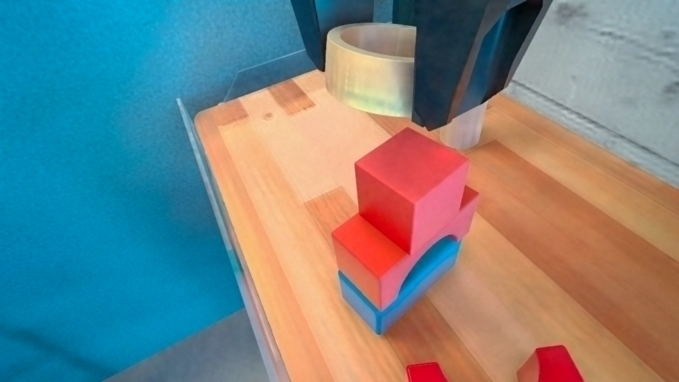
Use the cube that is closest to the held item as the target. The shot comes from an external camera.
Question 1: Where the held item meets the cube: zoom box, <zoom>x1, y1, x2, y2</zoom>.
<zoom>260, 0, 570, 310</zoom>
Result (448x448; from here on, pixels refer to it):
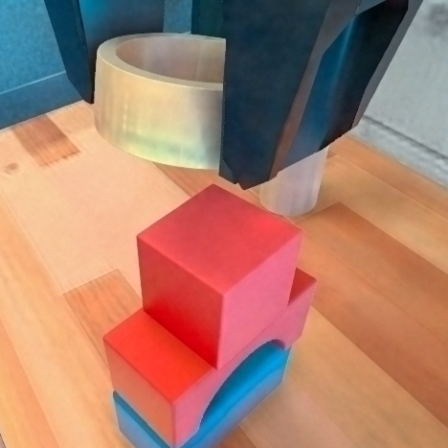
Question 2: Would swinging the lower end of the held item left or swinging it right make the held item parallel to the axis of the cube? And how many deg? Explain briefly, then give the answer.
Lower end at (186, 128)
10 mm back along its center line: (193, 81)
If it were straight, that would be at (185, 84)
The difference has a component of 8.2 px right
At about 4.88 px/mm, that's 8.2 / 4.88 = 1.7 mm
Its back end leans asin(1.7 / 10) = 10° that way, so its lower end points left
Final answer: right, 10°
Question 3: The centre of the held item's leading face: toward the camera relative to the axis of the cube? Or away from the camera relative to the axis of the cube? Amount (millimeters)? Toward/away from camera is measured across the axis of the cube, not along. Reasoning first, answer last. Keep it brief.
Lower end at (186, 128), cube at (217, 231)
Gap along the axis ≈ 24.8 mm
Pushed straight on, it lands at (187, 214)
Its miss has a component of 17.0 px away from the camera
Scale that way ≈ 2.62 px/mm
Offset = 17.0 / 2.62 = 6.5 mm
Final answer: away, 6.5 mm
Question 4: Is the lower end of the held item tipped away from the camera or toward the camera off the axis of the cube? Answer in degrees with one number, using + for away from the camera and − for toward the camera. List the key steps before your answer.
If it were straight, the held item would be seen about 60° from end-on
It's seen about 69° from end-on
Its back end leans 69 - 60 = 9° away from the camera, so its lower end points toward the camera
Final answer: -9
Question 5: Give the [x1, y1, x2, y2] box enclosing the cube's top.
[133, 180, 306, 295]
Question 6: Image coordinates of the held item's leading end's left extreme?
(95, 117)
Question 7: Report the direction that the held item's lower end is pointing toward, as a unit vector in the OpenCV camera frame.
[-0.07, 0.78, 0.62]
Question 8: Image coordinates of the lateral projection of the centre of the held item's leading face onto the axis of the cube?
(221, 143)
